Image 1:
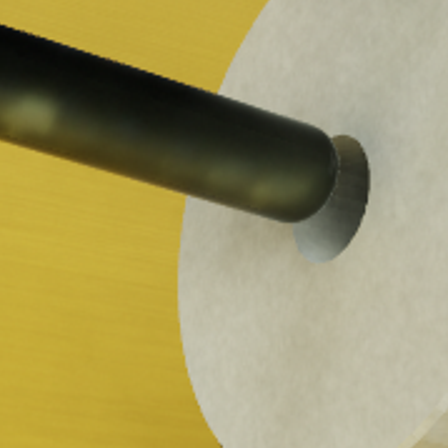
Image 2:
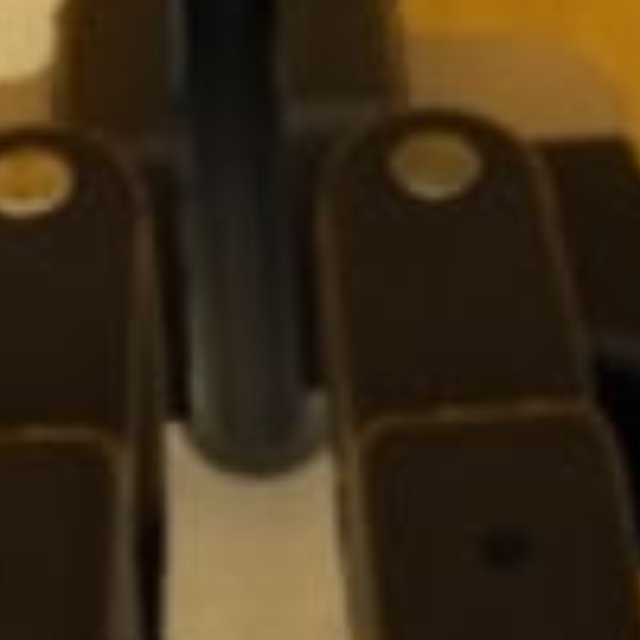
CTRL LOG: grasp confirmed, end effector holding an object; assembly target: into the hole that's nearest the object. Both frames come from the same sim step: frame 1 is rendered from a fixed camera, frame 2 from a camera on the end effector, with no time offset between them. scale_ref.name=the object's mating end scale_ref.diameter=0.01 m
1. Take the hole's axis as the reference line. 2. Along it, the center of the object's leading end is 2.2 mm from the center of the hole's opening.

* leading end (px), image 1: [318, 180]
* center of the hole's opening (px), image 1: [329, 198]
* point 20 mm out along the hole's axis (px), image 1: [155, 157]
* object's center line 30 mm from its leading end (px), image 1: [58, 101]
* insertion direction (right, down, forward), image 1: [0.91, 0.16, 0.38]
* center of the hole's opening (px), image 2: [258, 407]
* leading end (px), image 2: [259, 409]
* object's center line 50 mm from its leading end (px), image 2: [231, 17]
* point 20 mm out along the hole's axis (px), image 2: [254, 251]
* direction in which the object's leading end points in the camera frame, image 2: [0.04, 0.71, 0.70]
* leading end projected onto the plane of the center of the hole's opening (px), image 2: [259, 425]
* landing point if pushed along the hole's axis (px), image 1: [337, 185]
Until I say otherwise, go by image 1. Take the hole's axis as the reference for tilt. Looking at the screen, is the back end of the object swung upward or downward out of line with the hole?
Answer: upward
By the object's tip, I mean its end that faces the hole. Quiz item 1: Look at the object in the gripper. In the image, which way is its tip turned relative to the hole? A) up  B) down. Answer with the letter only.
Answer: B
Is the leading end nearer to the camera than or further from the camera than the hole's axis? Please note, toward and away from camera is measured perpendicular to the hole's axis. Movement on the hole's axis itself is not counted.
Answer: nearer
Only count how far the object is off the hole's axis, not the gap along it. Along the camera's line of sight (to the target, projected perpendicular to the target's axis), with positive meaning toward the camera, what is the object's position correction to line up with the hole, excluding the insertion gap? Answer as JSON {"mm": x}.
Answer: {"mm": -0.7}
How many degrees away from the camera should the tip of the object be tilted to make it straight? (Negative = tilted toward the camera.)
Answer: -3°
